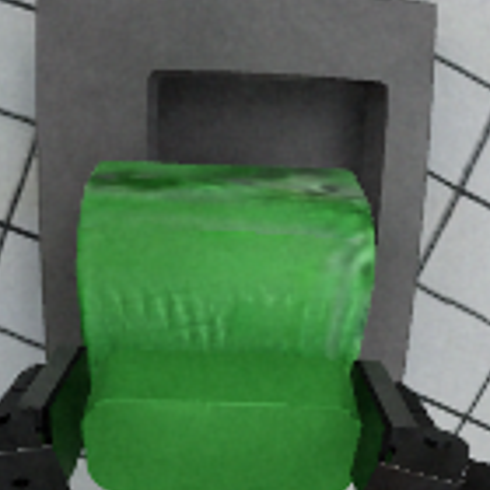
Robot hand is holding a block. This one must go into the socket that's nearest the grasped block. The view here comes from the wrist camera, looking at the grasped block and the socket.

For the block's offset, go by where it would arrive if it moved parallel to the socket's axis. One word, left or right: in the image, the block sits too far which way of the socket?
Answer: left
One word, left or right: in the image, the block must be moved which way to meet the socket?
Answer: right
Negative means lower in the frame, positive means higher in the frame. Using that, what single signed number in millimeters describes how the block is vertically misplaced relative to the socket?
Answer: -21.3 mm
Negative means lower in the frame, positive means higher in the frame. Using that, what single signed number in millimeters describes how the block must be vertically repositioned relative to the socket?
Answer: +21.3 mm
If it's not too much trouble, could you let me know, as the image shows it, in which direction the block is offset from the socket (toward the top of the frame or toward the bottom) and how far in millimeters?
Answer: Toward the bottom of the frame, 21.3 mm
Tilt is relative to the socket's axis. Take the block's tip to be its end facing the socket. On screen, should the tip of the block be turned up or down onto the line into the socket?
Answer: down
